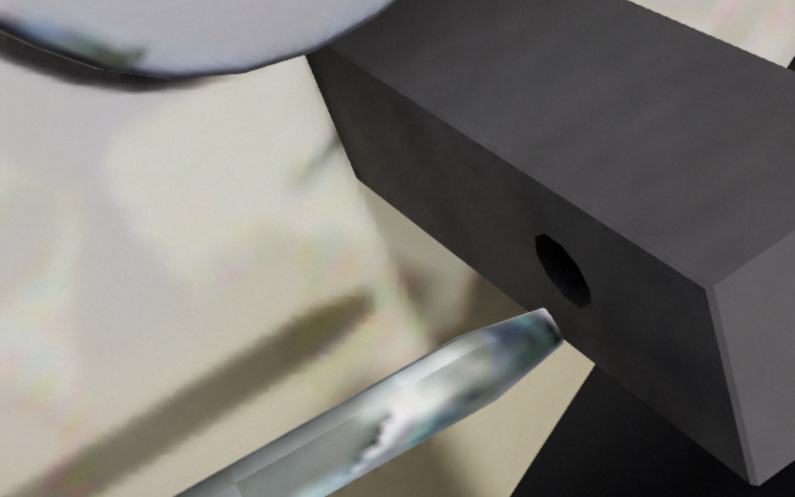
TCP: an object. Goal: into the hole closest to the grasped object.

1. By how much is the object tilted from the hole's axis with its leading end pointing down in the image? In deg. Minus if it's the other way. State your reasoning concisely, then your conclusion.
Leading end at [553, 325]
30 mm back along its center line: [339, 445]
If it were straight, that would be at [352, 462]
The difference has a component of 21.2 px up in the image
At about 8.29 px/mm, that's 21.2 / 8.29 = 2.6 mm
Its tail end leans asin(2.6 / 30) = 5° that way, so its leading end points down in the image
Answer: 5
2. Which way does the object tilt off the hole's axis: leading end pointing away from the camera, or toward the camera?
Toward
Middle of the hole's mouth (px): [562, 271]
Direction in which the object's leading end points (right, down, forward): [0.87, -0.49, -0.05]
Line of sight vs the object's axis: 83 deg
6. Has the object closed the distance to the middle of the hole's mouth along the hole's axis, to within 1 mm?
No
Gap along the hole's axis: 4.9 mm
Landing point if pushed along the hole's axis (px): [585, 303]
